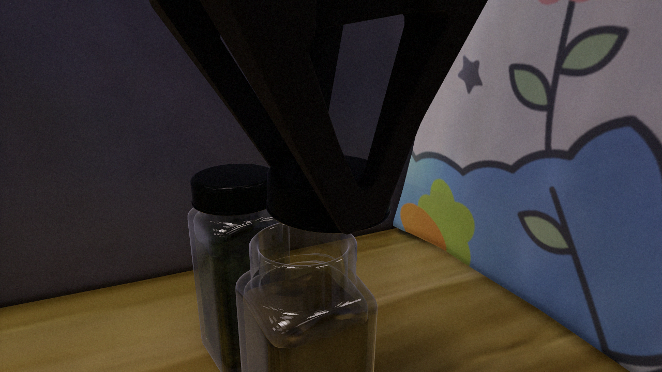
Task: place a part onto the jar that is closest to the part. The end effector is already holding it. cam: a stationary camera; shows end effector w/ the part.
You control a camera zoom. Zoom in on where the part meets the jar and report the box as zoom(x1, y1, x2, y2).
zoom(190, 92, 470, 372)
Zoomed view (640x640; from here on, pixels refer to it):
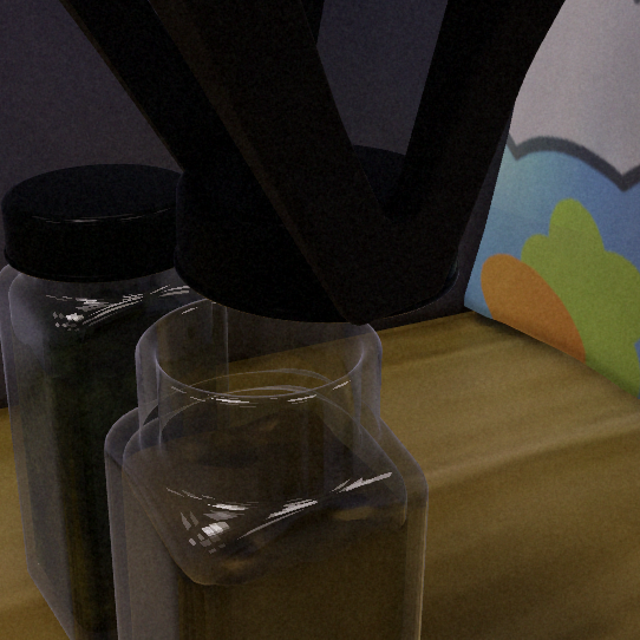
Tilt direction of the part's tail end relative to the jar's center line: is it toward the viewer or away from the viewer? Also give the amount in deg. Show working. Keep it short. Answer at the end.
Leading end at [316, 260]
10 mm back along its center line: [319, 199]
If it were straight, that would be at [317, 199]
The difference has a component of 0.2 px toward the viewer
At about 2.13 px/mm, that's 0.2 / 2.13 = 0.1 mm
Its tail end leans asin(0.1 / 10) = 1° that way, so its leading end points away from the viewer
Answer: toward, 1°
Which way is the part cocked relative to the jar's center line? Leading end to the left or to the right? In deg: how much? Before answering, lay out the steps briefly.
Leading end at [316, 260]
10 mm back along its center line: [319, 199]
If it were straight, that would be at [317, 199]
The difference has a component of 1.8 px to the right
At about 6.64 px/mm, that's 1.8 / 6.64 = 0.3 mm
Its tail end leans asin(0.3 / 10) = 2° that way, so its leading end points to the left
Answer: left, 2°
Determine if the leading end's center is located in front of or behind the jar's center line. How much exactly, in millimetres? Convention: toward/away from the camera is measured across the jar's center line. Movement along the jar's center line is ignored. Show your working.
Leading end at [316, 260], jar at [259, 339]
Gap along the axis ≈ 11.2 mm
Pushed straight on, it lands at [315, 326]
Its miss has a component of 13.2 px away from the viewer
Scale that way ≈ 2.91 px/mm
Offset = 13.2 / 2.91 = 4.5 mm
Answer: behind, 4.5 mm
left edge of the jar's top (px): [134, 340]
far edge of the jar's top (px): [262, 289]
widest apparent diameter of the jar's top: 246 px
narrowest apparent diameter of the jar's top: 113 px
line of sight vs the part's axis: 67°
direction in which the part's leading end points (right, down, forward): [-0.04, 0.94, 0.34]
